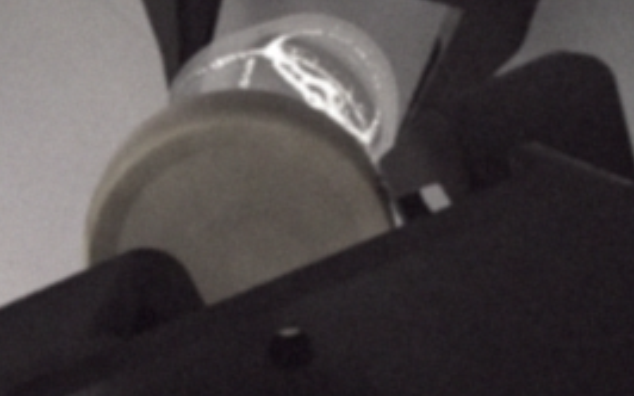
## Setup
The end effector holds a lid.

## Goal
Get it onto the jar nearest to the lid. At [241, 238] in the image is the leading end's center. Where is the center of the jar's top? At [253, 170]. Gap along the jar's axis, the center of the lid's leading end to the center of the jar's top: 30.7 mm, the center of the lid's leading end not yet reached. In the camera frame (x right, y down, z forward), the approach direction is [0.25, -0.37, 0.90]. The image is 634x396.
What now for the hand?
Tilt the lid's tail end 16° left, pivoting on its leading end. Shift the lid 4.8 mm left and 9.9 mm up in the image. Then guide it straight on.

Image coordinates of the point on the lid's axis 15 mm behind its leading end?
[241, 262]

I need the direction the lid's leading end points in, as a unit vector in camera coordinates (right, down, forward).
[-0.03, -0.35, 0.93]

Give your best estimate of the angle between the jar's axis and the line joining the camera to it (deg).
24

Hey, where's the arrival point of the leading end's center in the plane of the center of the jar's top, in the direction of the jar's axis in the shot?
[268, 199]

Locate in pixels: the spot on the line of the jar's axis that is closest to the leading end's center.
[224, 204]
